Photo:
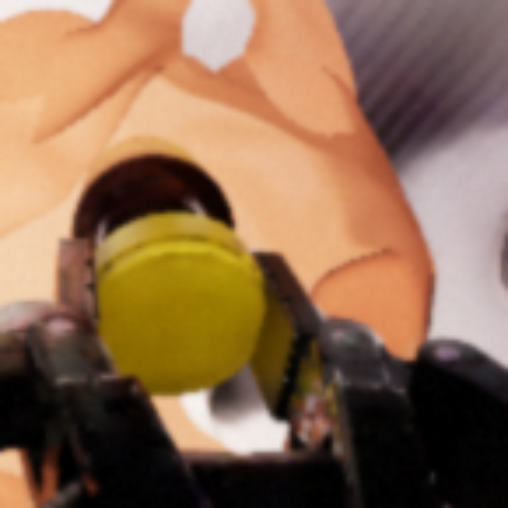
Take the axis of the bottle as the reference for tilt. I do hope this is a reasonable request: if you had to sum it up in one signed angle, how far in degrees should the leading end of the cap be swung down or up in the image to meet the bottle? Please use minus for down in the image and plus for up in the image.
-19°
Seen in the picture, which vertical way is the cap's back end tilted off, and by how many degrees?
Down, 19°
